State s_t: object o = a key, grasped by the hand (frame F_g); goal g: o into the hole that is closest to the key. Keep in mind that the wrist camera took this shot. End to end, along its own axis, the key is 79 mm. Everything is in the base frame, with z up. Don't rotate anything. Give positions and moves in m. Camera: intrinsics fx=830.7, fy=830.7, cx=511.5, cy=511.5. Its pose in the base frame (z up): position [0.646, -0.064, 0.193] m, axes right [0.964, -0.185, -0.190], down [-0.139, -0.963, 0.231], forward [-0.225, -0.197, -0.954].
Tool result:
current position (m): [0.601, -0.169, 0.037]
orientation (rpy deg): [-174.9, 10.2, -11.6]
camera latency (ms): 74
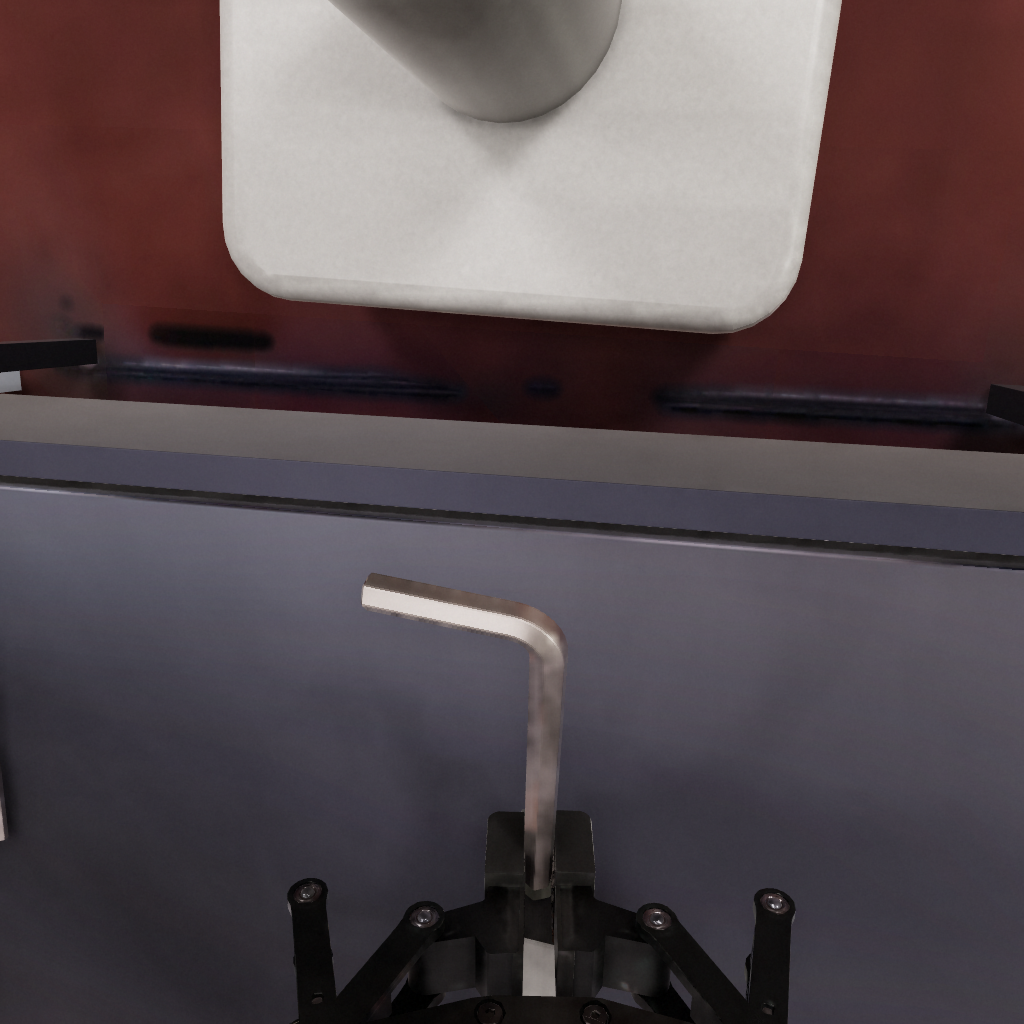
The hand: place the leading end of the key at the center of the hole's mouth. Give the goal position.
[0.598, -0.177, 0.030]
